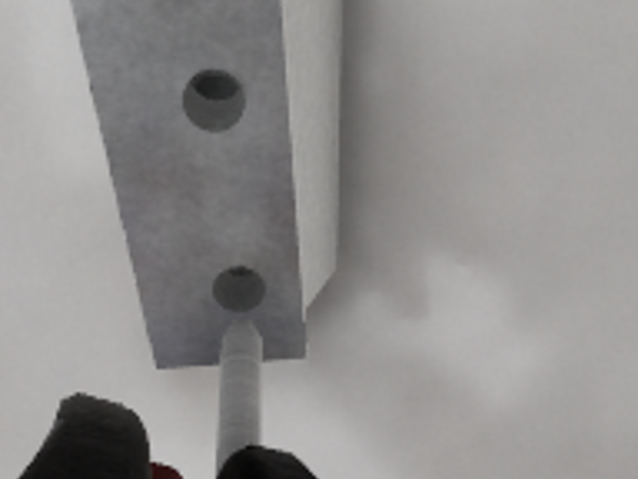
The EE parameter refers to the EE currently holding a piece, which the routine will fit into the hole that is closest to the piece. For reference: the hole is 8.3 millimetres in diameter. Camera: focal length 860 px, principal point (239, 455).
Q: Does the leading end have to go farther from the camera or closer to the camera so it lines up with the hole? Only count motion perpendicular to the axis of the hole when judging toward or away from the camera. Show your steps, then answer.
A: Leading end at (242, 324), hole at (239, 290)
Gap along the axis ≈ 6.1 mm
Pushed straight in, it lands at (243, 300)
Its miss has a component of 10.5 px farther from the camera
Scale that way ≈ 5.37 px/mm
Offset = 10.5 / 5.37 = 2.0 mm
Answer: closer
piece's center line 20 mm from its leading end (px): (239, 421)
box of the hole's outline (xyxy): [212, 266, 265, 312]
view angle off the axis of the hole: 34°
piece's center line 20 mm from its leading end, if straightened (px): (239, 412)
